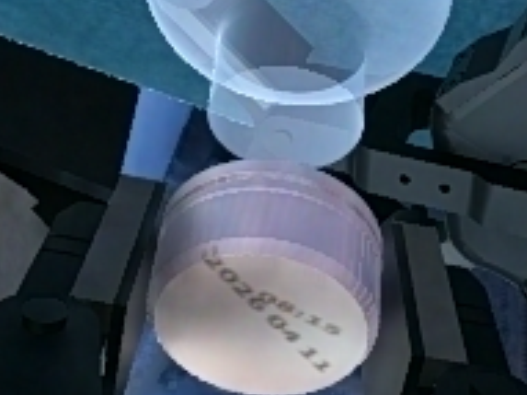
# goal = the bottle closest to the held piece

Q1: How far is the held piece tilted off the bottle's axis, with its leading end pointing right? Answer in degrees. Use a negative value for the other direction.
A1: +1
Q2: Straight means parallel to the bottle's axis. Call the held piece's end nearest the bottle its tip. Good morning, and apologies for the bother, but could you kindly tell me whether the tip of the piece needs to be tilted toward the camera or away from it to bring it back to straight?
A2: Toward
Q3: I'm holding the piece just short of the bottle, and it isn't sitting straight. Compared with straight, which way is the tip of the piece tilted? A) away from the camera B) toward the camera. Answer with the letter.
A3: A
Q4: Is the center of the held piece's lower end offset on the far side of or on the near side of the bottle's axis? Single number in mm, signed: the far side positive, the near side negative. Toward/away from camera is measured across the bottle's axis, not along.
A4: +2
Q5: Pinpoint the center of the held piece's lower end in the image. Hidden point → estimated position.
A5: [270, 241]
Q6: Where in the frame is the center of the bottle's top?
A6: [285, 120]
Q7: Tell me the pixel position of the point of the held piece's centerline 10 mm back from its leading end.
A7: [263, 292]
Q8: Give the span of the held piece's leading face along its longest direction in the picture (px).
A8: 222
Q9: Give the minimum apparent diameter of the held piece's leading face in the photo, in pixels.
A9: 155
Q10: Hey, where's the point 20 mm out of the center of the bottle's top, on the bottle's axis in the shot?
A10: [273, 221]
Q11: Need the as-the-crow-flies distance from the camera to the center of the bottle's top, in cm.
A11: 18.0 cm
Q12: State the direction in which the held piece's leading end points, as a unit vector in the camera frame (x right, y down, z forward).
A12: [0.10, -0.63, 0.77]
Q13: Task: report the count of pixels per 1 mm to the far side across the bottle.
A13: 4.1
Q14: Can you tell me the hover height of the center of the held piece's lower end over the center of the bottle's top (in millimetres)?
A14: 22
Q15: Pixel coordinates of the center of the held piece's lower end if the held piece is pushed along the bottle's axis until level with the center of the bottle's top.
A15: [283, 127]
